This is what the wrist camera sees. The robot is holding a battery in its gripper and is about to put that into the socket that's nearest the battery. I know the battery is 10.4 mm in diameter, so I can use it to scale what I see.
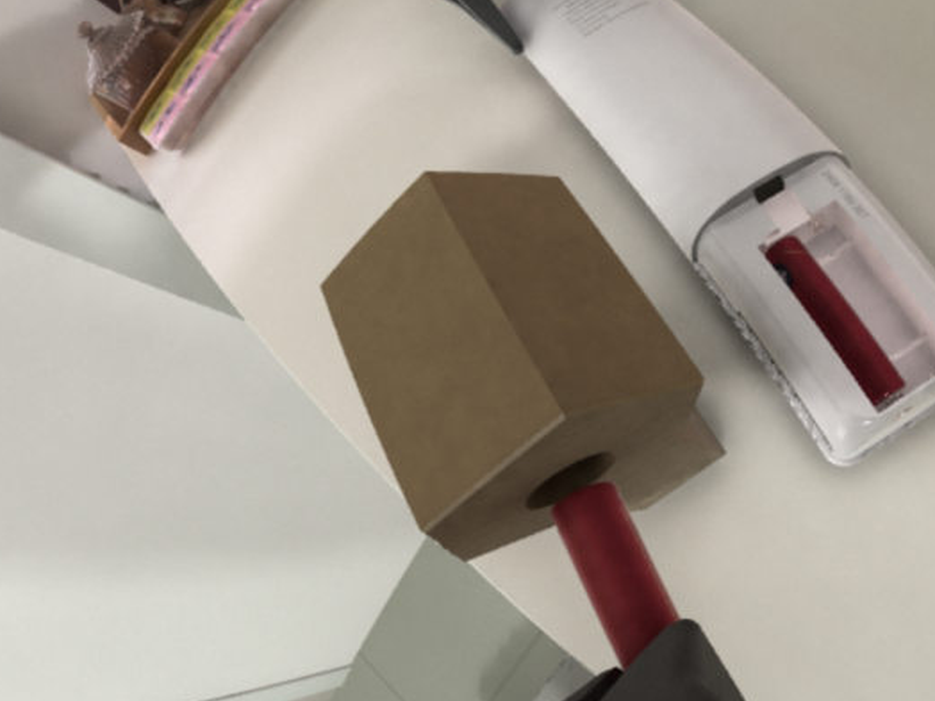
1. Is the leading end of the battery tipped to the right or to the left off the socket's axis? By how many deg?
right, 6°
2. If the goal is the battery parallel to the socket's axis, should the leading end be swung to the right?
no
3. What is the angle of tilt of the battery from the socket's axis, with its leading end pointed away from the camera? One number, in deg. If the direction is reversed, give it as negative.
0
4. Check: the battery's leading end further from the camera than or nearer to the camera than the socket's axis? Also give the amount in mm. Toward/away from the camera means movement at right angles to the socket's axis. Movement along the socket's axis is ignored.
nearer, 1.9 mm
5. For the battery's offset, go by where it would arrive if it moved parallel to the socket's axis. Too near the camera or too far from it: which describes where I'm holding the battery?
Too near the camera.
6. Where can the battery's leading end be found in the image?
[581, 494]
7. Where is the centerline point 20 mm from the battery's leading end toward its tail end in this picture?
[642, 624]
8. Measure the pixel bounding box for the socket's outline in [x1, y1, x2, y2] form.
[525, 451, 616, 509]
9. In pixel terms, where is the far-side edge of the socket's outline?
[578, 492]
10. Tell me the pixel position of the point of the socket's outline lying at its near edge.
[563, 468]
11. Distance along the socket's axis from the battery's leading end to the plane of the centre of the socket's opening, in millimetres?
2.9 mm
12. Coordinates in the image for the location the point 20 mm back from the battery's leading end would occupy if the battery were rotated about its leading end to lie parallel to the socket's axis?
[655, 617]
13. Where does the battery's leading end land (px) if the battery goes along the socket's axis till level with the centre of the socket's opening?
[571, 477]
